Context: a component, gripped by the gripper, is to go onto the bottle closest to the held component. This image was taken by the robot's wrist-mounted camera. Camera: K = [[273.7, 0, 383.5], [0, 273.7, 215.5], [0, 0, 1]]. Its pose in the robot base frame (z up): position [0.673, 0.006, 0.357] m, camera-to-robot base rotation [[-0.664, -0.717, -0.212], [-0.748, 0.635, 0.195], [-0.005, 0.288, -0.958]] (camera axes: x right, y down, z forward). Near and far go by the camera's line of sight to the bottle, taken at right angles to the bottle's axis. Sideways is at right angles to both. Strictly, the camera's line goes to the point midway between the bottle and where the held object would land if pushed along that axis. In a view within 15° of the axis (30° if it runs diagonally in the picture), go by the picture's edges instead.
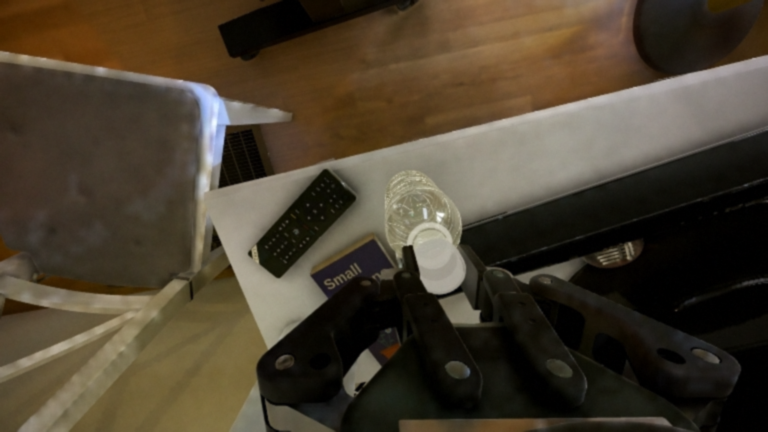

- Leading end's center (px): (435,261)
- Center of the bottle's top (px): (433,252)
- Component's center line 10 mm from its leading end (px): (439,269)
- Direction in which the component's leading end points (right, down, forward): [0.00, -0.28, 0.96]
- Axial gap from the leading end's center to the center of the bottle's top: 17 mm
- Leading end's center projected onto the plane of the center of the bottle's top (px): (431,250)
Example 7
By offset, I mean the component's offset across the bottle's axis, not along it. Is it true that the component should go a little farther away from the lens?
Yes
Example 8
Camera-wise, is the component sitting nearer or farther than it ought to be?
nearer
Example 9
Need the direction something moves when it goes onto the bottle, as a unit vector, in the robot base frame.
[0.00, 0.00, -1.00]
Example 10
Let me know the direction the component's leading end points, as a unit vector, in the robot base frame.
[-0.01, 0.01, -1.00]
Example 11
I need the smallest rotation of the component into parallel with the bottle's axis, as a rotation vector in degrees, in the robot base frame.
[0, 0, 0]
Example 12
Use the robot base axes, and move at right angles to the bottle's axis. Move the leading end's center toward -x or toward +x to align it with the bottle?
-x
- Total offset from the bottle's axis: 2 mm
